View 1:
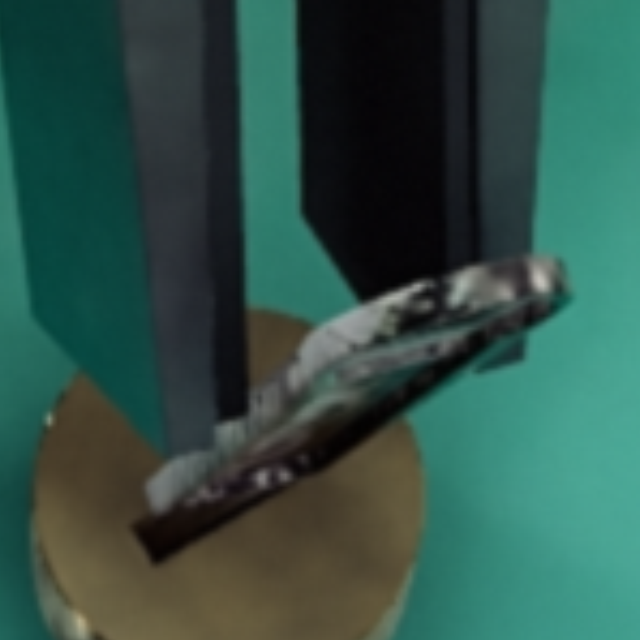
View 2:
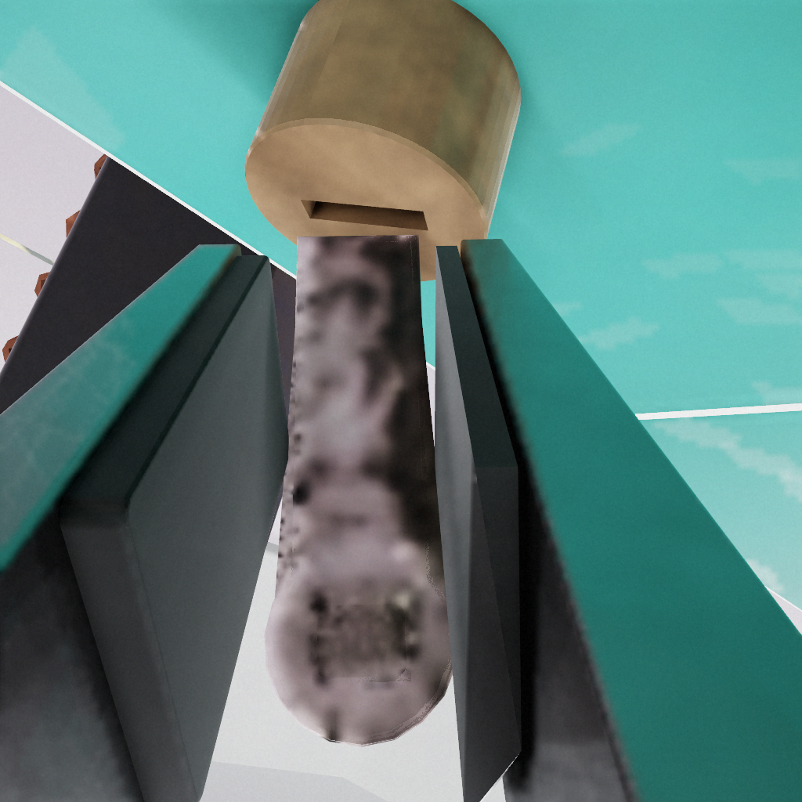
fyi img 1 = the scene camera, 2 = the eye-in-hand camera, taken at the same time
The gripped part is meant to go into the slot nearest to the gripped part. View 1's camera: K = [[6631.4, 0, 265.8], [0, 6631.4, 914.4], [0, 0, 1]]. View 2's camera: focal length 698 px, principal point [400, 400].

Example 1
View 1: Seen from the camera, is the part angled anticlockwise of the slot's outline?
No
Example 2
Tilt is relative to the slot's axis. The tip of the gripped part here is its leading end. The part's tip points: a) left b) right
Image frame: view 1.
a
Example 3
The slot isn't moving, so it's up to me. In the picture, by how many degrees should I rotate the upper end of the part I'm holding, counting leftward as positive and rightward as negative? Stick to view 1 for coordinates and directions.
17°
